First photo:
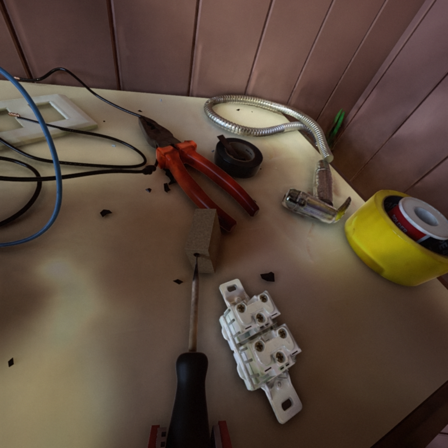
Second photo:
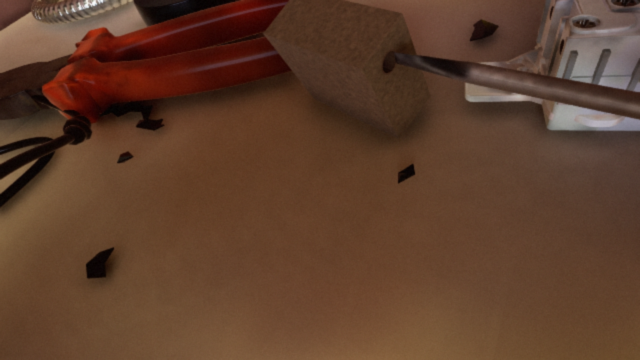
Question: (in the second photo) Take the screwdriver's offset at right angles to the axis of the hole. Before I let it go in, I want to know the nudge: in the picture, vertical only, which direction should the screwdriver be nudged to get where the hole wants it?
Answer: Down
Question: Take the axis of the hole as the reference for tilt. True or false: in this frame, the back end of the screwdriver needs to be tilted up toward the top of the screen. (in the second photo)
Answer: False
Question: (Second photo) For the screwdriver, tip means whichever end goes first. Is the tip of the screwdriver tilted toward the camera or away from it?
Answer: toward
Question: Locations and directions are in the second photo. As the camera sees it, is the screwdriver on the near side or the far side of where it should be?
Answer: the near side
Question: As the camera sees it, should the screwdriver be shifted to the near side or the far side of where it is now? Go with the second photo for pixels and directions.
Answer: the far side
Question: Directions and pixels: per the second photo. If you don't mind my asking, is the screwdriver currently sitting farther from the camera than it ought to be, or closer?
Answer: closer
